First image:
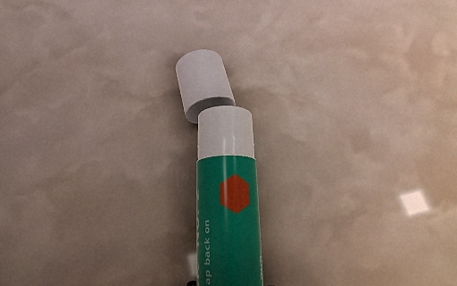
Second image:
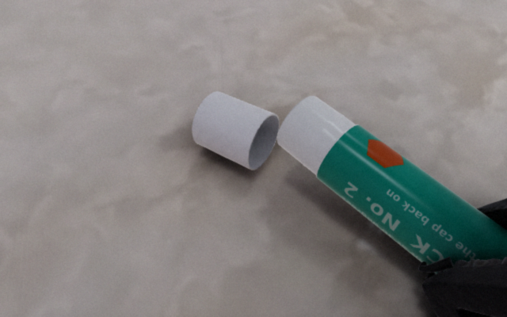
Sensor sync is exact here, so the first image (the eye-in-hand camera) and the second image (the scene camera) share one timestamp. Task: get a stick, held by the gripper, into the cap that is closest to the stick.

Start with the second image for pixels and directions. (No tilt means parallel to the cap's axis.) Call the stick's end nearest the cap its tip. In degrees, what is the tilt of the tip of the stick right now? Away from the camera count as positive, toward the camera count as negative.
+2°

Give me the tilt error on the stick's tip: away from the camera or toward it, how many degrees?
Away from the camera, 2°

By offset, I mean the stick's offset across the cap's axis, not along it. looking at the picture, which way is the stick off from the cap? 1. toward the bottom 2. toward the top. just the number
2

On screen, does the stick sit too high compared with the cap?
Yes

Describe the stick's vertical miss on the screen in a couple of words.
Too far up

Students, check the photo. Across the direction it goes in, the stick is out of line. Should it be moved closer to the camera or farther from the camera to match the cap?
Farther

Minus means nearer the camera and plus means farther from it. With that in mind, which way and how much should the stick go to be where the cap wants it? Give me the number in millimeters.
+6.7 mm

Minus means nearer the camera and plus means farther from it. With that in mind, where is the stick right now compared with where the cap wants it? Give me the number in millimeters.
-6.7 mm

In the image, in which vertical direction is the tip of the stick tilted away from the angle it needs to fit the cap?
Up

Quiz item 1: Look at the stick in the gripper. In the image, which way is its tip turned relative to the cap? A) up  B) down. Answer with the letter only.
A

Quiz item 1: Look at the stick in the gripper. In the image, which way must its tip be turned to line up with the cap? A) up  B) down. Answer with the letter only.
B
